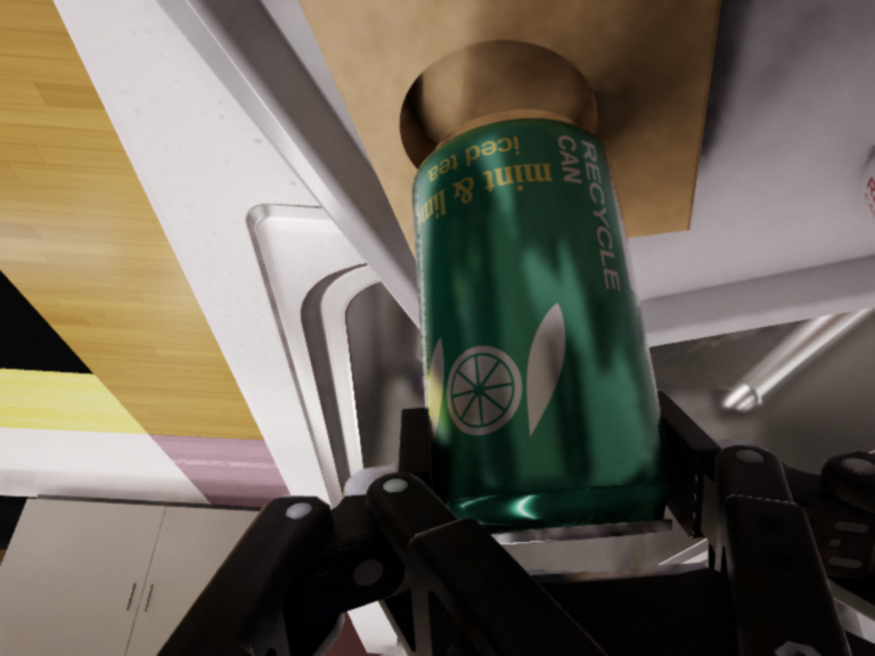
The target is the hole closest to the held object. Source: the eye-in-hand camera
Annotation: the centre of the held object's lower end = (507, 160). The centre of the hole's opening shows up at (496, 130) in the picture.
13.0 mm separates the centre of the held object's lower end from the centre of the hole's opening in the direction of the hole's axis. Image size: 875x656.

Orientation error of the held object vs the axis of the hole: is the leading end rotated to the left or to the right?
Left
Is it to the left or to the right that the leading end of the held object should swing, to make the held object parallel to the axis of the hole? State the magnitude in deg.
4.8° right
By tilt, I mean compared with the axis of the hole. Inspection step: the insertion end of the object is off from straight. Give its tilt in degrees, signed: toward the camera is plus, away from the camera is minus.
14.1°
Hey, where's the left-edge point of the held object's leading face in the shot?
(428, 170)
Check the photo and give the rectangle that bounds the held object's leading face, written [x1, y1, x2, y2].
[428, 106, 589, 202]
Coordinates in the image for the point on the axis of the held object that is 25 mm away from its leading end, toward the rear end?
(517, 236)
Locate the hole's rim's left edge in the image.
(400, 136)
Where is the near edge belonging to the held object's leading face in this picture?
(509, 107)
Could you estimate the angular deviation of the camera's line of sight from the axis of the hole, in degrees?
39.9
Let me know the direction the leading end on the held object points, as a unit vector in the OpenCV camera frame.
[-0.07, -0.95, 0.32]
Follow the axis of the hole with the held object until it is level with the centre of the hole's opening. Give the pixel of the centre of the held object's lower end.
(506, 130)
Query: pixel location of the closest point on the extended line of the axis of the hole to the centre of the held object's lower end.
(497, 160)
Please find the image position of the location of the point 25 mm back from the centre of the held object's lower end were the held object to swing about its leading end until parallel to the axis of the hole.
(509, 224)
